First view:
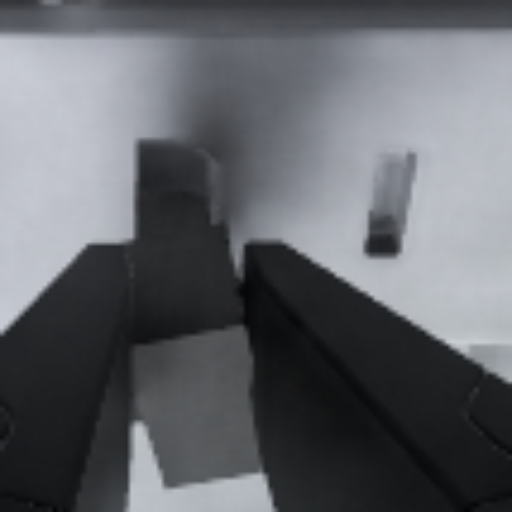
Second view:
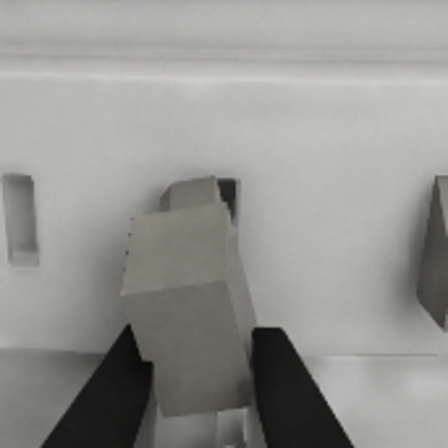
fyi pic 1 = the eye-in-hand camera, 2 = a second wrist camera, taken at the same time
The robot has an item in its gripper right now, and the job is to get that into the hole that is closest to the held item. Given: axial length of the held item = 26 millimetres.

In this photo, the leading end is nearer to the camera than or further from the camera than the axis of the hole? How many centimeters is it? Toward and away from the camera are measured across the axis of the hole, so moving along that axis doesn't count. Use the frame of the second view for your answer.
0.37 cm nearer
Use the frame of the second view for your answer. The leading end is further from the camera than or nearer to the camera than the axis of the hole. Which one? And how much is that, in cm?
0.37 cm nearer
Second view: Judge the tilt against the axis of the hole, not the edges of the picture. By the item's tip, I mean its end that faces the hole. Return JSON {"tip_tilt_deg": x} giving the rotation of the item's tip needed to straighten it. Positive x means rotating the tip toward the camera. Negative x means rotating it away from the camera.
{"tip_tilt_deg": -1.7}
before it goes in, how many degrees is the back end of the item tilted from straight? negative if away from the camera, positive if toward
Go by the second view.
-1.7°
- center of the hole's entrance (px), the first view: x=177, y=201
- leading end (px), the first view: x=181, y=244
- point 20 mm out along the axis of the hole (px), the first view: x=188, y=319
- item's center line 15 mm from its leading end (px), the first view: x=192, y=333
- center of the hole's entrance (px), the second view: x=202, y=234
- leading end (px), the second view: x=199, y=228
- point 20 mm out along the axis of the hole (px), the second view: x=200, y=321
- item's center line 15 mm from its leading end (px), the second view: x=195, y=296
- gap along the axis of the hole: 0.39 cm
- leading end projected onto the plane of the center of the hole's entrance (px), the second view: x=199, y=213
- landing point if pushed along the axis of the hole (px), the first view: x=179, y=224
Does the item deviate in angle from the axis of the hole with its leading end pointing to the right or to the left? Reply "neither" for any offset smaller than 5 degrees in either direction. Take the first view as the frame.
neither
